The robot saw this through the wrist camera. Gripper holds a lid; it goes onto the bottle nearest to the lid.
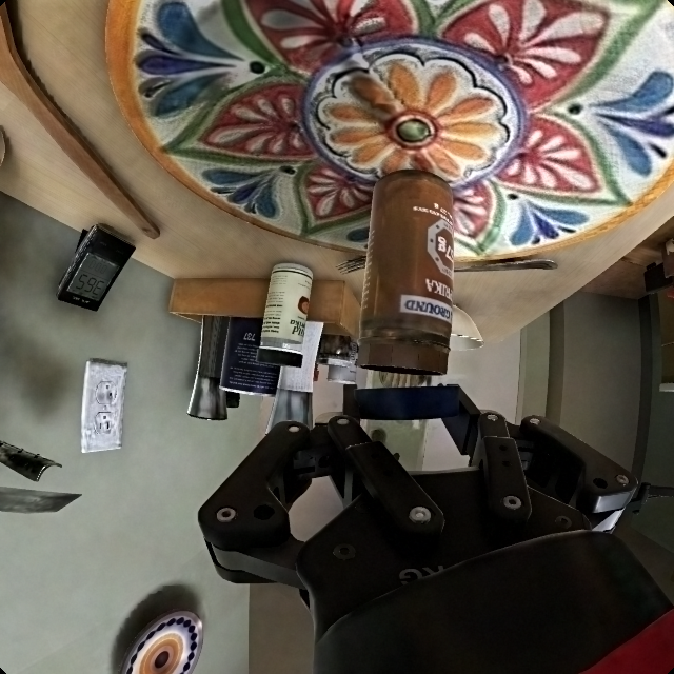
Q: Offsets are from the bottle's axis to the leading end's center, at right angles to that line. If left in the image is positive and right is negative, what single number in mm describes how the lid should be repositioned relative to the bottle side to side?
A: +3.5 mm
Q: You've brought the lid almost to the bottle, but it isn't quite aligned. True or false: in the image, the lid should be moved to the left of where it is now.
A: True
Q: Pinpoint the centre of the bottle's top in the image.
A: [401, 371]
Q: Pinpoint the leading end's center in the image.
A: [406, 388]
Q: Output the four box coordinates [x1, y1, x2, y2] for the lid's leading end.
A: [353, 385, 459, 389]
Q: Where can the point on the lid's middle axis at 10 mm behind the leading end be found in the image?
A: [406, 409]
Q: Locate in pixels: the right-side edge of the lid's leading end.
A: [458, 386]
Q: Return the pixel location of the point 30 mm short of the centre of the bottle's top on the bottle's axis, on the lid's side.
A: [394, 431]
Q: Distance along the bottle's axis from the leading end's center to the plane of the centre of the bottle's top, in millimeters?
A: 8.0 mm
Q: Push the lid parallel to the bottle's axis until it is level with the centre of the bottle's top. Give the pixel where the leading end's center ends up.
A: [408, 371]
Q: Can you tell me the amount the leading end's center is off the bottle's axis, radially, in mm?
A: 5.0 mm
